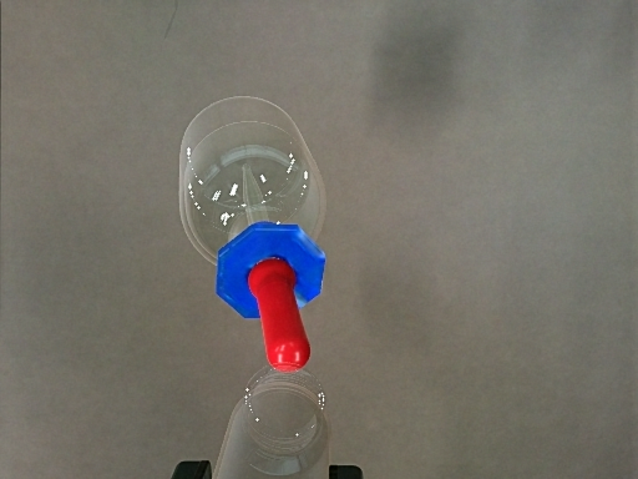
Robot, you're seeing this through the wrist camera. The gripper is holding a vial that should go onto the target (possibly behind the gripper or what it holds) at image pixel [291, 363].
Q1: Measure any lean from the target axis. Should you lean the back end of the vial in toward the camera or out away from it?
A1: away
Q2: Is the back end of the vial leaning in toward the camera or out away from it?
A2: toward
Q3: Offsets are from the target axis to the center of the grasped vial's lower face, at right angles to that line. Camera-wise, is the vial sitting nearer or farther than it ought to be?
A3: farther
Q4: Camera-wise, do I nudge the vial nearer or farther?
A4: nearer
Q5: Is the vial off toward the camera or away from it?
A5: away
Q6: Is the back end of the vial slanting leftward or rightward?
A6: It slants leftward.
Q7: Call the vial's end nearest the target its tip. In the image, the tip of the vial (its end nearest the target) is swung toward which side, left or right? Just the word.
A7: right
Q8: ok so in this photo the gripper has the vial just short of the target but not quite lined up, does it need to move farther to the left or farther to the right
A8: farther to the right
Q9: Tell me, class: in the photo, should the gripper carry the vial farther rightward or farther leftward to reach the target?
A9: It should carry it farther rightward.
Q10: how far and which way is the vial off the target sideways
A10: 3.9 mm left
